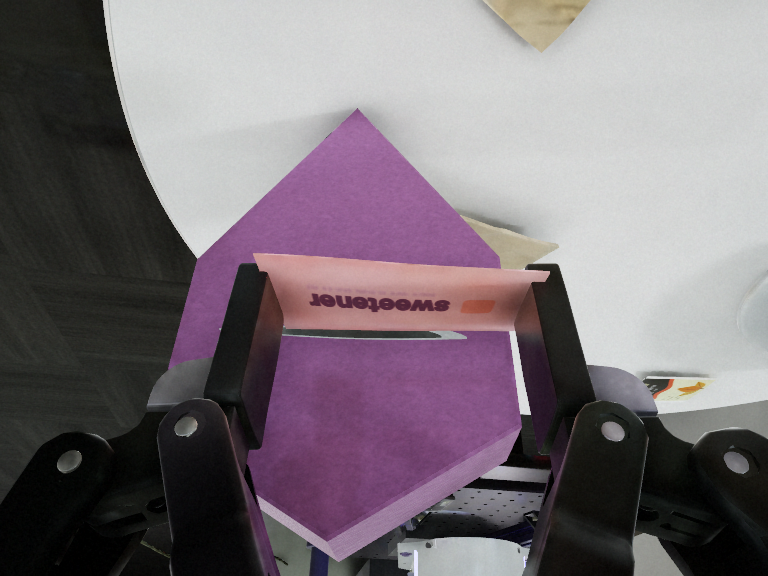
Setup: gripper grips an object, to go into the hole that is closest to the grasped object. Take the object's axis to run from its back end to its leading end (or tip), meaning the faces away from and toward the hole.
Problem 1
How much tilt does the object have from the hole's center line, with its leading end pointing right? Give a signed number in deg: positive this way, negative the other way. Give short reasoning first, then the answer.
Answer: Leading end at (398,330)
30 mm back along its center line: (399,270)
If it were straight, that would be at (397,261)
The difference has a component of 0.7 px right
At about 4.52 px/mm, that's 0.7 / 4.52 = 0.2 mm
Its back end leans asin(0.2 / 30) = 0° that way
Answer: 0

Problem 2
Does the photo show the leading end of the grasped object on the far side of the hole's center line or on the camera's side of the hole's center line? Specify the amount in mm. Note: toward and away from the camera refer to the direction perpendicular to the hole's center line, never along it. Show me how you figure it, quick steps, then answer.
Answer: Leading end at (398,330), hole at (341,332)
Gap along the axis ≈ 26.0 mm
Pushed straight in, it lands at (399,374)
Its miss has a component of 48.2 px towards the camera
Scale that way ≈ 2.82 px/mm
Offset = 48.2 / 2.82 = 17.1 mm
Answer: Camera's side, 17.1 mm

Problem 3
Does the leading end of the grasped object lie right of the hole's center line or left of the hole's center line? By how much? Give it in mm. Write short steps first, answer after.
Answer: Leading end at (398,330), hole at (341,332)
Gap along the axis ≈ 26.0 mm
Pushed straight in, it lands at (399,374)
Its miss has a component of 53.4 px right
Scale that way ≈ 3.2 px/mm
Offset = 53.4 / 3.2 = 16.7 mm
Answer: Right, 16.7 mm

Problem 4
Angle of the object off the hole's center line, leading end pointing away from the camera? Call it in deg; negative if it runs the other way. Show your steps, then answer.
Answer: If it were straight, the object would be seen about 31° from end-on
It's seen about 26° from end-on
Its back end leans 31 - 26 = 5° towards the camera, so its leading end points away from the camera
Answer: 5
